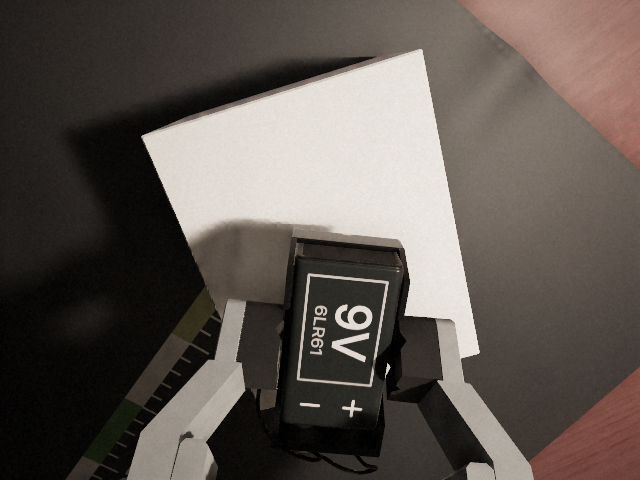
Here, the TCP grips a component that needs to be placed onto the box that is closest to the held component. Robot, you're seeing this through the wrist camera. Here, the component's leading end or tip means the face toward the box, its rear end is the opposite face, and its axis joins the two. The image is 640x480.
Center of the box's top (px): (328, 257)

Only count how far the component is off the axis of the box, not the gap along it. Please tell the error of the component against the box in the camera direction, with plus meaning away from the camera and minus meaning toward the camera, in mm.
+11.1 mm

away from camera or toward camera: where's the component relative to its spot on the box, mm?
away from camera, 11.1 mm
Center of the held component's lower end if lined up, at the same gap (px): (333, 289)
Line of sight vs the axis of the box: 24°
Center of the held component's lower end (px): (334, 324)

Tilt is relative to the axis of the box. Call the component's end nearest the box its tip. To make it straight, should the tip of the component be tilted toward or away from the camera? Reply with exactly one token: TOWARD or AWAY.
TOWARD

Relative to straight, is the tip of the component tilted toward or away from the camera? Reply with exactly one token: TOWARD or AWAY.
AWAY

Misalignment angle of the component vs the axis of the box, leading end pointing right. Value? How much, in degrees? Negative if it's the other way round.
+1

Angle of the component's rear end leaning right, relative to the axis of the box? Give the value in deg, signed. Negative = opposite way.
-1
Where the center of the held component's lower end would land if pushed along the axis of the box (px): (330, 287)
